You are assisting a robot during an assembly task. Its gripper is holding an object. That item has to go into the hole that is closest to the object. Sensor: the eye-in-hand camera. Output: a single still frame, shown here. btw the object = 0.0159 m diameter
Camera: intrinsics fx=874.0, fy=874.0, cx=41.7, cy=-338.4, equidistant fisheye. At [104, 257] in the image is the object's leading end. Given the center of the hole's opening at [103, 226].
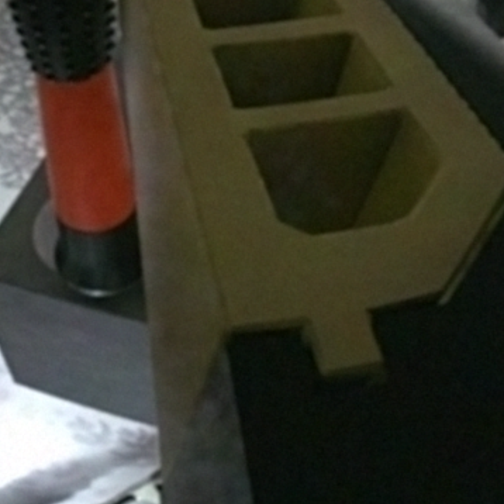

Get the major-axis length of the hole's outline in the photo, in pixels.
129

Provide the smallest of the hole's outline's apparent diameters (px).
94

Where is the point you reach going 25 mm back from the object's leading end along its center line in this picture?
[89, 168]

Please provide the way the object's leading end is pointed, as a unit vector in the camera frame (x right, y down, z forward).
[0.13, 0.94, 0.31]

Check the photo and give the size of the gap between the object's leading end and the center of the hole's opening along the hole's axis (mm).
2

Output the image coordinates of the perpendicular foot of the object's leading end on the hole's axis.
[102, 219]

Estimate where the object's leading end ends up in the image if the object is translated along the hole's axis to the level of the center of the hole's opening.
[106, 264]

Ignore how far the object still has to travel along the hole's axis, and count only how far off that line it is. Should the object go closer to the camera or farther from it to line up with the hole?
Farther

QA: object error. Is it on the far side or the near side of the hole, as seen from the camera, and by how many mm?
Near side, 8 mm

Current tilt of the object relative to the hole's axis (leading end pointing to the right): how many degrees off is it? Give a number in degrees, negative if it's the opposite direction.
-2

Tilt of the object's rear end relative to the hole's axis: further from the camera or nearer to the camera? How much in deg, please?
4° nearer

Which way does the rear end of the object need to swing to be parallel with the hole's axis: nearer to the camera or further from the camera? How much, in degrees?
4° further
